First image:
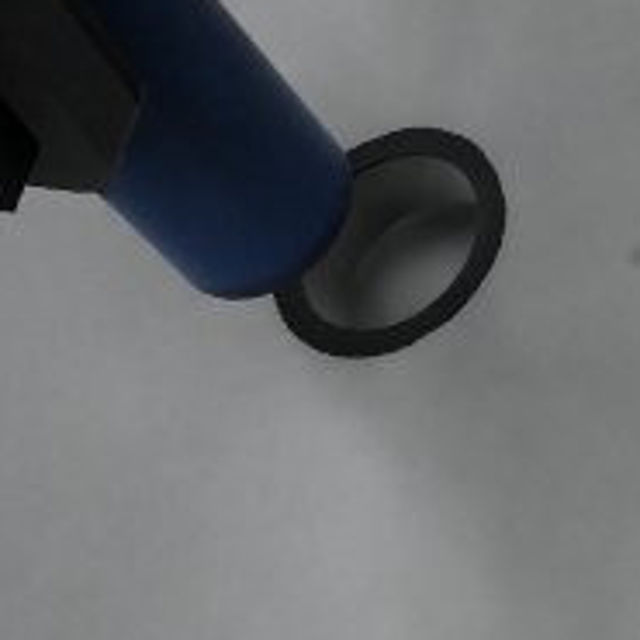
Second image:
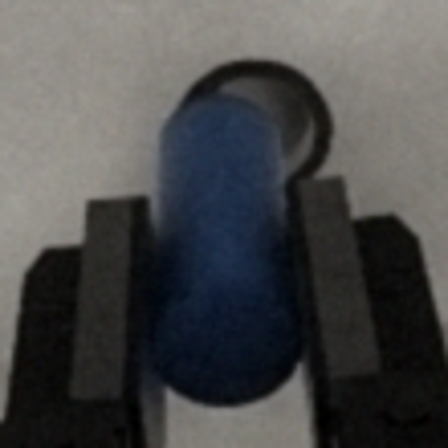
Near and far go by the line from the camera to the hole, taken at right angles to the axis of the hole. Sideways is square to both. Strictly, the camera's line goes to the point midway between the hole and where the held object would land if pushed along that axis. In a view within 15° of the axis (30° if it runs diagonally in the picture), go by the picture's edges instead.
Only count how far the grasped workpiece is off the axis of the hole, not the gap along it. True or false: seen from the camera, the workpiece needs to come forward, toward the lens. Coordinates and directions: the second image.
False
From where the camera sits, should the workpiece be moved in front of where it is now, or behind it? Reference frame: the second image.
behind
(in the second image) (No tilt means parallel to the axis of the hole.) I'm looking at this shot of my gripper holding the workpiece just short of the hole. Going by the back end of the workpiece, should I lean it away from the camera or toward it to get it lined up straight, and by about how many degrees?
Toward the camera, 4°
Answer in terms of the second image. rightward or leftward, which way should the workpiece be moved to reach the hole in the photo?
rightward
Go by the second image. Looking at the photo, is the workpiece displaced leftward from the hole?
Yes
